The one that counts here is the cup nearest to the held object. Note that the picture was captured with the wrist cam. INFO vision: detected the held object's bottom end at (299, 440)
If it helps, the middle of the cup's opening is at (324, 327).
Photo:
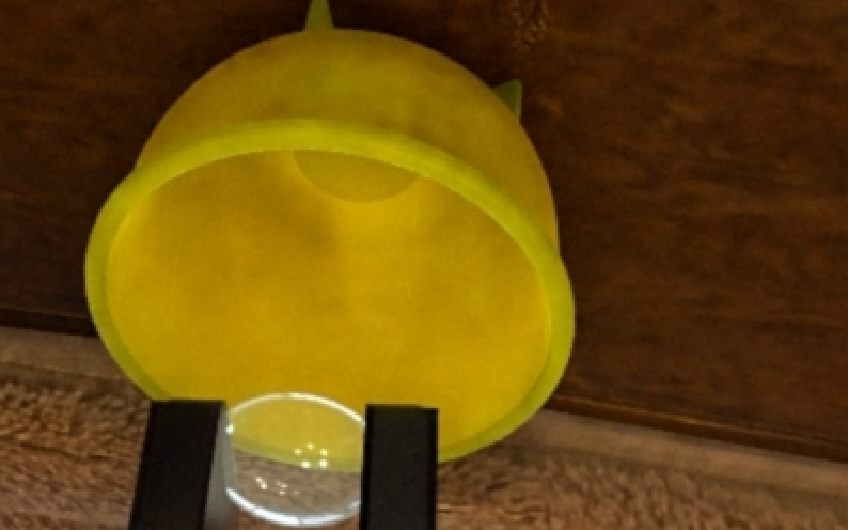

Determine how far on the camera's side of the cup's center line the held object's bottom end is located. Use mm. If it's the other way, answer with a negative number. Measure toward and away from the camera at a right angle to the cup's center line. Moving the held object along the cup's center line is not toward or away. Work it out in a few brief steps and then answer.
Leading end at (299, 440), cup at (324, 327)
Gap along the axis ≈ 21.5 mm
Pushed straight in, it lands at (326, 299)
Its miss has a component of 27.6 px nearer to the camera
Scale that way ≈ 5.62 px/mm
Offset = 27.6 / 5.62 = 4.9 mm
Final answer: 4.9
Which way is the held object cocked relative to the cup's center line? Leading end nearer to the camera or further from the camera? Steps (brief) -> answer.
If it were straight, the held object would be seen about 53° from end-on
It's seen about 50° from end-on
Its rear end leans 53 - 50 = 3° nearer to the camera, so its leading end points further from the camera
Final answer: further
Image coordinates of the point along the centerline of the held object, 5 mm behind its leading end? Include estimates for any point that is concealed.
(295, 476)
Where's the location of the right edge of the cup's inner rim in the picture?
(544, 368)
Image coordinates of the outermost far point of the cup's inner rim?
(299, 457)
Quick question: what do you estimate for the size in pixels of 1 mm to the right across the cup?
8.2
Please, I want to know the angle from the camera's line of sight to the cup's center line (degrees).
48°
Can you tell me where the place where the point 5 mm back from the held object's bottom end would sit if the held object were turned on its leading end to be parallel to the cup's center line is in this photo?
(292, 477)
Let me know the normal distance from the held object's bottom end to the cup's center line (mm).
4.9 mm
